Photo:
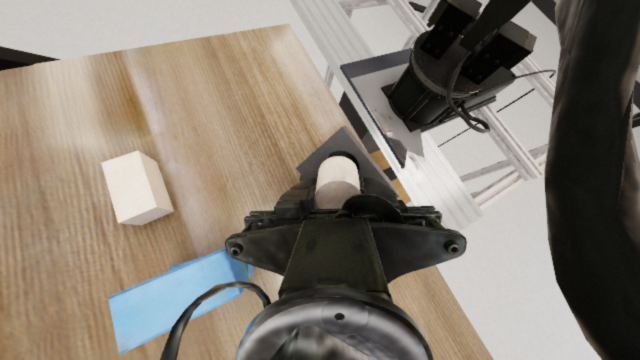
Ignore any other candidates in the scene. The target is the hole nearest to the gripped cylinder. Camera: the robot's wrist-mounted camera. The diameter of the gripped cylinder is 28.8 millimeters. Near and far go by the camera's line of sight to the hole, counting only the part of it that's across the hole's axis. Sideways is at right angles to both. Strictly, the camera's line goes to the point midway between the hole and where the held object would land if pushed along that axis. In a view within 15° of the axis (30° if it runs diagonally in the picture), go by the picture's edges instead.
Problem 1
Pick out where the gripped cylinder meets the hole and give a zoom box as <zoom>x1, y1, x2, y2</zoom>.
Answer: <zoom>310, 120, 410, 220</zoom>
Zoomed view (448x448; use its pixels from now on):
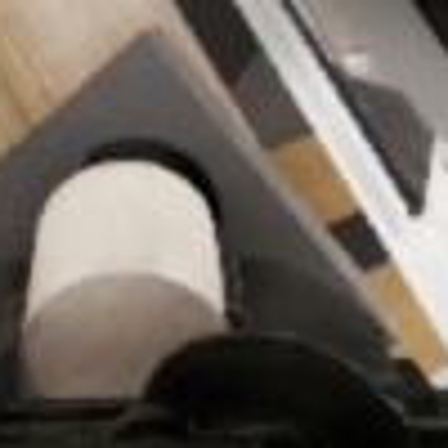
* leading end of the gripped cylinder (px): (125, 238)
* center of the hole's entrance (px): (136, 220)
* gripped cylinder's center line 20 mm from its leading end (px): (125, 310)
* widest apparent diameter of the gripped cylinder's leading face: 175 px
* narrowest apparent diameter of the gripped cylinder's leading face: 148 px
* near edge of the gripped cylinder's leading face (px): (167, 168)
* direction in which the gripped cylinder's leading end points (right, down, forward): [0.07, -0.56, 0.83]
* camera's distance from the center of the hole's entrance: 15.4 cm
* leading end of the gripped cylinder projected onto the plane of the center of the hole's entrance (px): (136, 217)
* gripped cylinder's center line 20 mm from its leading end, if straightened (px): (103, 277)
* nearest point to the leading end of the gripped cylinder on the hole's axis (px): (125, 241)
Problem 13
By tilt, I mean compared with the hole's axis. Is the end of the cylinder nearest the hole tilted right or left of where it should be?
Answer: left
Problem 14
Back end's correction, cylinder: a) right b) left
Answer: b
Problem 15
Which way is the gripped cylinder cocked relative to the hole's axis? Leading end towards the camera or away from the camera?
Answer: towards
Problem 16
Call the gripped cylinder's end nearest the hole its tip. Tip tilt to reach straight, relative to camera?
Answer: 10° away from the camera.
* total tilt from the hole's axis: 18 deg
